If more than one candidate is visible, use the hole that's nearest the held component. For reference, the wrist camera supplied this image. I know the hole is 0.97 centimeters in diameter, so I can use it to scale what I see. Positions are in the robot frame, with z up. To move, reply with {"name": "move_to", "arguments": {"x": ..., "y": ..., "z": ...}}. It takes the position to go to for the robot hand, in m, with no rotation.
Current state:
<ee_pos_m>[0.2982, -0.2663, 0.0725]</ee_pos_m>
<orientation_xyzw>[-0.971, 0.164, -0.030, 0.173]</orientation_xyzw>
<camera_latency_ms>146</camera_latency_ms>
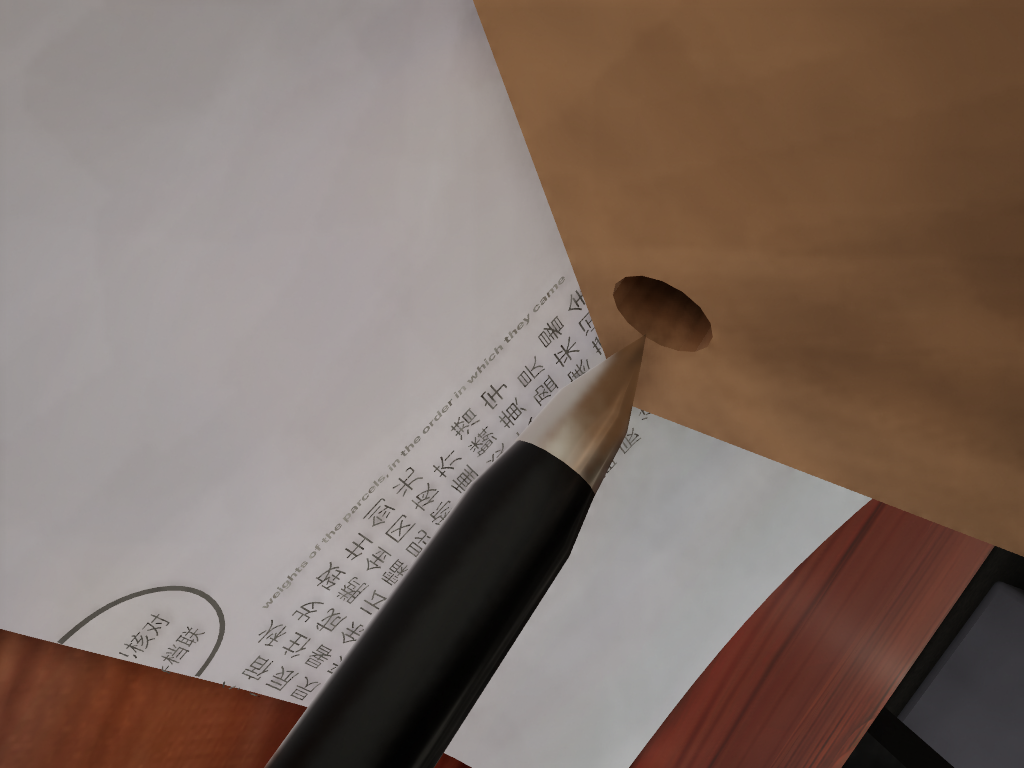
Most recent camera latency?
146 ms
